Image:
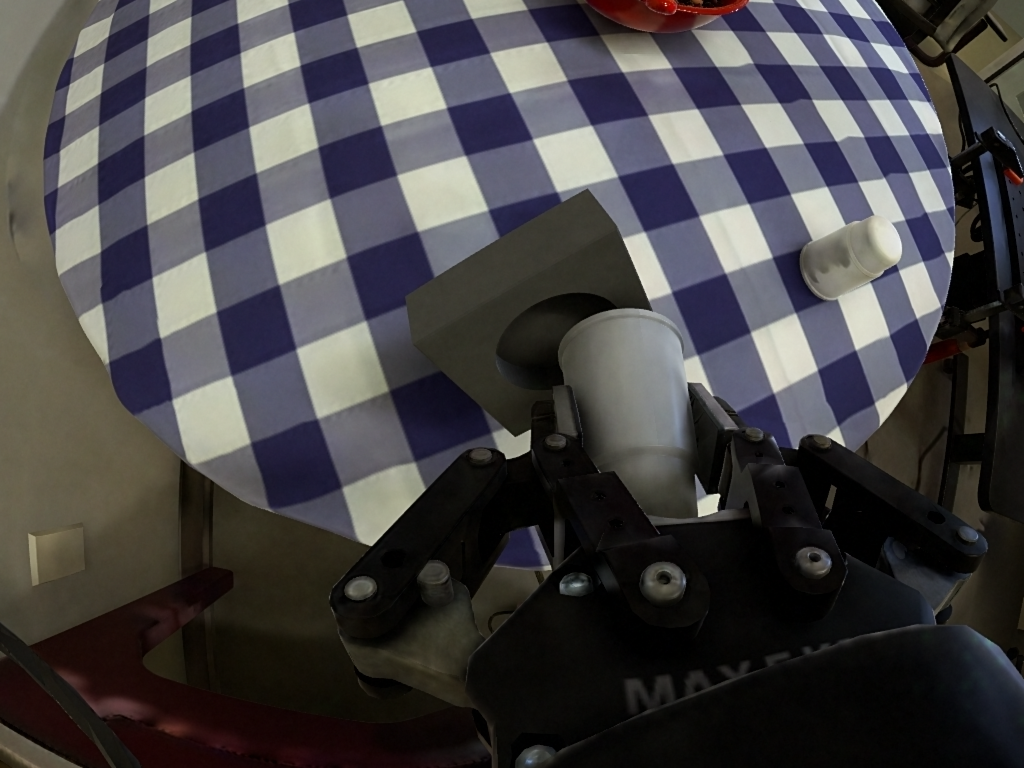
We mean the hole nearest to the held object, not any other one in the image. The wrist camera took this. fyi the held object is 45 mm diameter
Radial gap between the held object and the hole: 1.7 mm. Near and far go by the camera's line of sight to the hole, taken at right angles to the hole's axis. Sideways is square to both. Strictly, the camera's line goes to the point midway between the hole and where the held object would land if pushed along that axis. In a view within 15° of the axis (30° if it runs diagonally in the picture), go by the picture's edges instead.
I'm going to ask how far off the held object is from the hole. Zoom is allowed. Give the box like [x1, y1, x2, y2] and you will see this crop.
[410, 250, 780, 620]
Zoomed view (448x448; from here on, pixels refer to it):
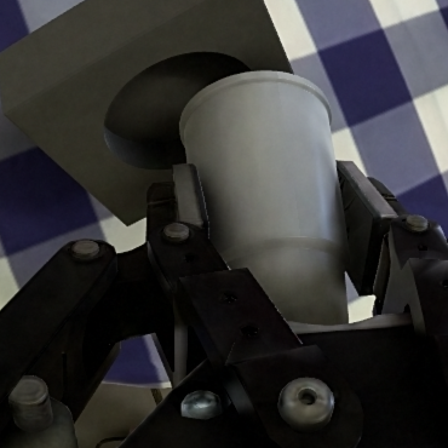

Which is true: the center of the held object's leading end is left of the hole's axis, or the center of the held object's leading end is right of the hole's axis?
Right

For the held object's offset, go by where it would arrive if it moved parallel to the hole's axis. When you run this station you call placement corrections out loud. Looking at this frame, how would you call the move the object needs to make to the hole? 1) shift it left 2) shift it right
1

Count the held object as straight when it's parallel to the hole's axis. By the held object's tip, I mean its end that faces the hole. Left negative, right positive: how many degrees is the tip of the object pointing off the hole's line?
16°

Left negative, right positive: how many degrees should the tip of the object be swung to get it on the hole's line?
-16°
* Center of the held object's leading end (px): (255, 122)
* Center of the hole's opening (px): (183, 115)
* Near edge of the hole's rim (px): (153, 64)
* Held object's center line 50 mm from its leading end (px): (275, 279)
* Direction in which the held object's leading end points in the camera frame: [0.01, -0.82, 0.57]
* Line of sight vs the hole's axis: 49 degrees
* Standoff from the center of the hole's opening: 8.8 mm
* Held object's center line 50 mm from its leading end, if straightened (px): (328, 264)
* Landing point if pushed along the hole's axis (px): (244, 102)
